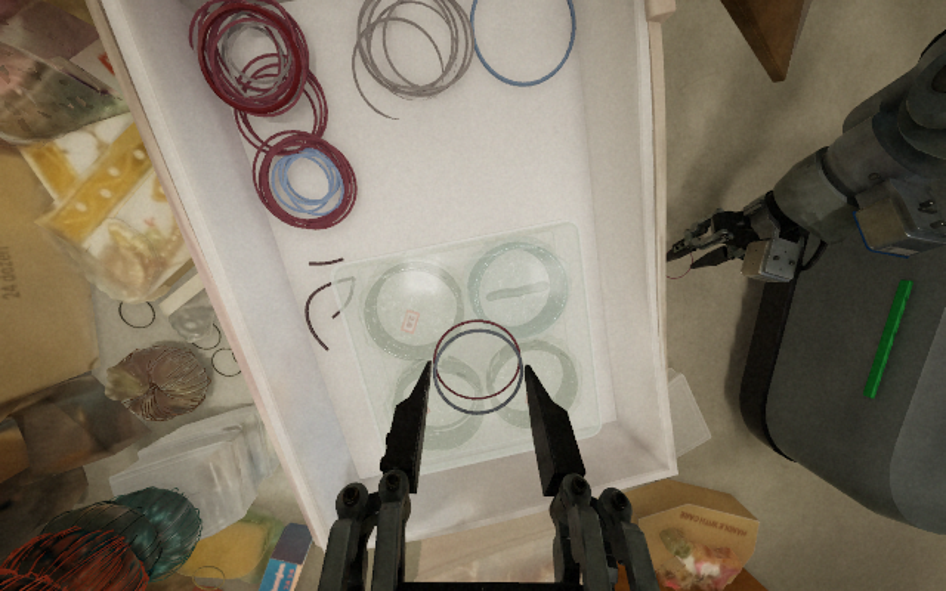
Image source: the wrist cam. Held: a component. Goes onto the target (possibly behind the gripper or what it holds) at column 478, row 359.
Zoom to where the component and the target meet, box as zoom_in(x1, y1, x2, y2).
zoom_in(240, 141, 690, 591)
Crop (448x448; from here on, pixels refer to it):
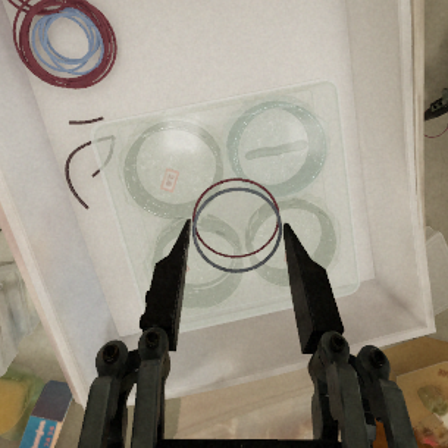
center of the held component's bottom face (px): (237, 230)
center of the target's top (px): (237, 217)
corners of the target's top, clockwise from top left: (85, 125), (338, 75), (362, 293), (149, 341)
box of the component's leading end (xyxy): [192, 187, 281, 271]
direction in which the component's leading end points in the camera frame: [-0.05, -0.15, 0.99]
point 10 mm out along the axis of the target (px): (238, 224)
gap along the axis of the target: 18.5 mm
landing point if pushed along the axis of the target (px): (234, 216)
